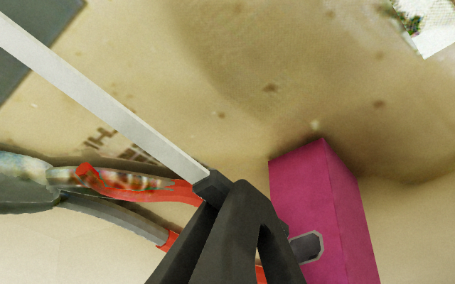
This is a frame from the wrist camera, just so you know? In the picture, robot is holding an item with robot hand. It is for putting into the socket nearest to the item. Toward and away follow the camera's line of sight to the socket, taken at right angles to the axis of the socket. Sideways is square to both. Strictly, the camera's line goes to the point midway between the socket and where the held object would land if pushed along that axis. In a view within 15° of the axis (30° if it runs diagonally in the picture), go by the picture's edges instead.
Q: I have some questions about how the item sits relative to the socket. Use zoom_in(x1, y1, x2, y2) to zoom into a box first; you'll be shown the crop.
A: zoom_in(240, 184, 340, 284)
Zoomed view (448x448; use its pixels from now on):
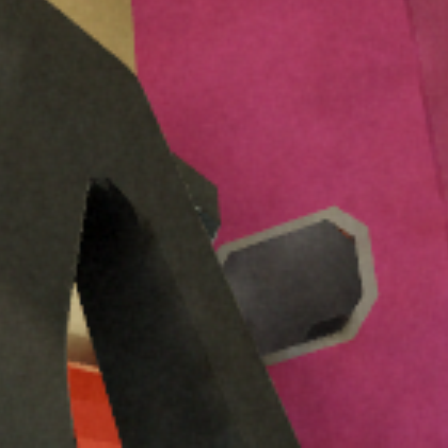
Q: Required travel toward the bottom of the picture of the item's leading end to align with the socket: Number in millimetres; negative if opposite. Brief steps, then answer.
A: Leading end at [178, 237], socket at [284, 290]
Gap along the axis ≈ 13.3 mm
Pushed straight in, it lands at [268, 313]
Its miss has a component of 27.9 px toward the bottom of the picture
Scale that way ≈ 13.18 px/mm
Offset = 27.9 / 13.18 = 2.1 mm
=> -2.1
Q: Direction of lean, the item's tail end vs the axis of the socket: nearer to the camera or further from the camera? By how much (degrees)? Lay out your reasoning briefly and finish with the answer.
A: If it were straight, the item would be seen about 41° from end-on
It's seen about 46° from end-on
Its tail end leans 46 - 41 = 5° further from the camera, so its leading end points nearer to the camera
=> Further, 5°
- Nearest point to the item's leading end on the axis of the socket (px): [194, 212]
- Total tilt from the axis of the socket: 5°
